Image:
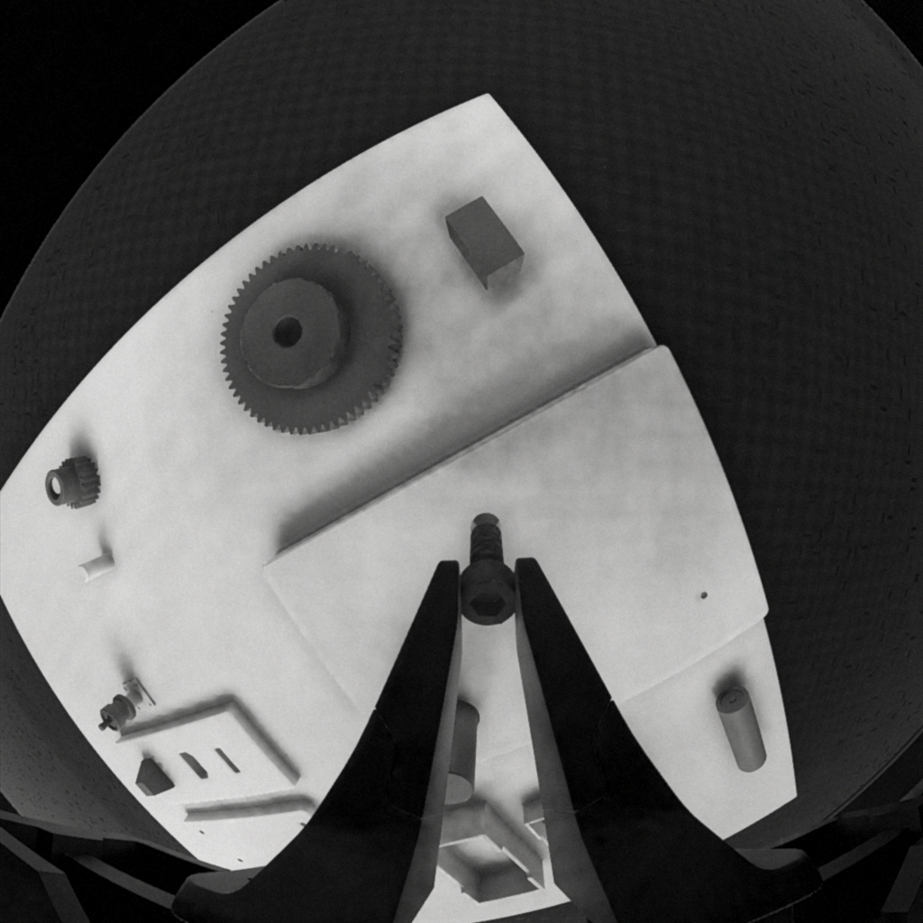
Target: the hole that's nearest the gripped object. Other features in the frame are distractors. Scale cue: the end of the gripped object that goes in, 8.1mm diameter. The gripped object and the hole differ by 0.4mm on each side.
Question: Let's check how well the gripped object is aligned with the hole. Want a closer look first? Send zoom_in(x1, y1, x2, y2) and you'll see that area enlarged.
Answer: zoom_in(410, 480, 550, 620)
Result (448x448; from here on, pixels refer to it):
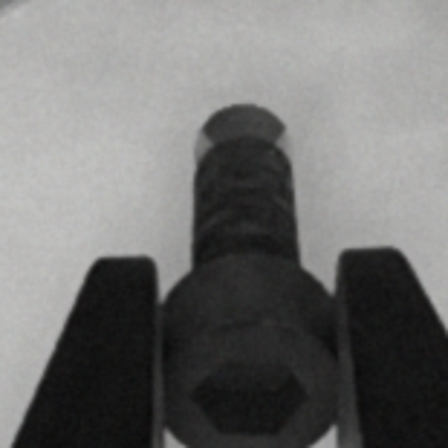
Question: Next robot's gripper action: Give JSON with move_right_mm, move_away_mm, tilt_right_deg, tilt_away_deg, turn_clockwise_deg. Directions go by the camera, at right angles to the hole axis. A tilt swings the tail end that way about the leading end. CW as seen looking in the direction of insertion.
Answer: {"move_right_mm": 0.0, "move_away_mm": 2.2, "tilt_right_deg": -1, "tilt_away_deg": -14, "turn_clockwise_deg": 0}
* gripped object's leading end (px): (243, 176)
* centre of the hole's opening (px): (243, 151)
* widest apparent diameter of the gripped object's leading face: 99 px
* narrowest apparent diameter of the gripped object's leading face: 84 px
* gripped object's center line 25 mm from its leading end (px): (249, 367)
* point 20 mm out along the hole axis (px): (242, 218)
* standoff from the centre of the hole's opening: 15.7 mm
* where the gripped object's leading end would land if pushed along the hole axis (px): (243, 128)
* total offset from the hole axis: 2.2 mm
